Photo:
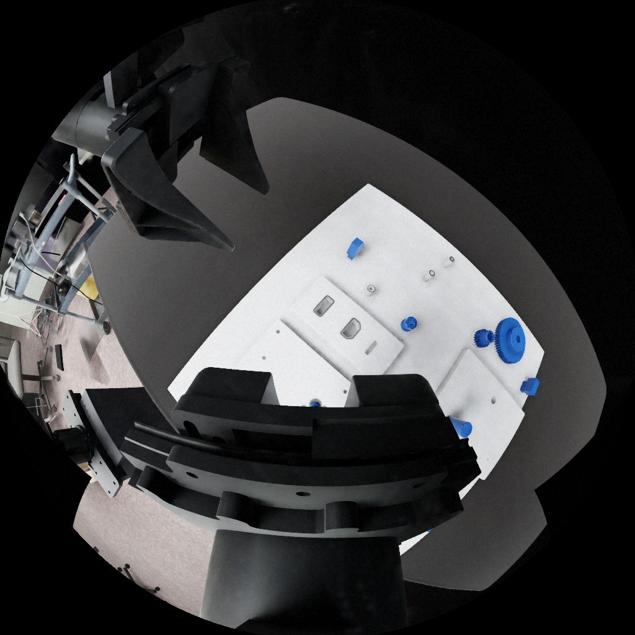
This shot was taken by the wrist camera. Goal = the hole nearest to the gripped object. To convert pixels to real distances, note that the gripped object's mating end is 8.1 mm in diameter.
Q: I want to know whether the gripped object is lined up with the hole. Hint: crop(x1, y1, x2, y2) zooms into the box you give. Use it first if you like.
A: crop(260, 340, 360, 440)
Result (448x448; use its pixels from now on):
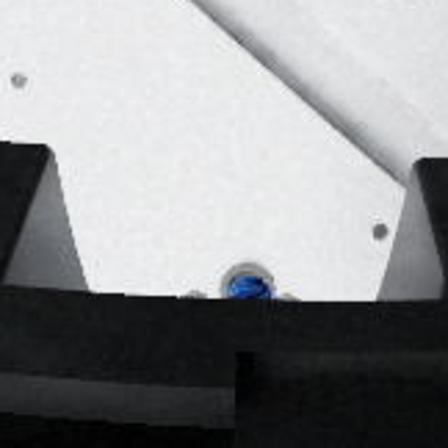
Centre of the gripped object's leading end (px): (250, 295)
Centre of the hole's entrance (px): (247, 289)
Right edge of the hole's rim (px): (267, 289)
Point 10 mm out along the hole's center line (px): (246, 298)
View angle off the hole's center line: 10°
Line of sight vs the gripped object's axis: 18°

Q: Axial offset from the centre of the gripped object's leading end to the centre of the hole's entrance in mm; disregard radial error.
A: Unclear when looking along the axis: roughly 30 to 53 mm. A look from the side would help.
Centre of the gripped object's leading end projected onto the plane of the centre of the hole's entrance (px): (252, 268)

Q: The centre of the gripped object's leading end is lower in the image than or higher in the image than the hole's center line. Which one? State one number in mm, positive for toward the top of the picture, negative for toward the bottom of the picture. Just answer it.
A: 5

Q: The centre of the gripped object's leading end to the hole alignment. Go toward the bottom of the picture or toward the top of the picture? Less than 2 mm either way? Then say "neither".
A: Down
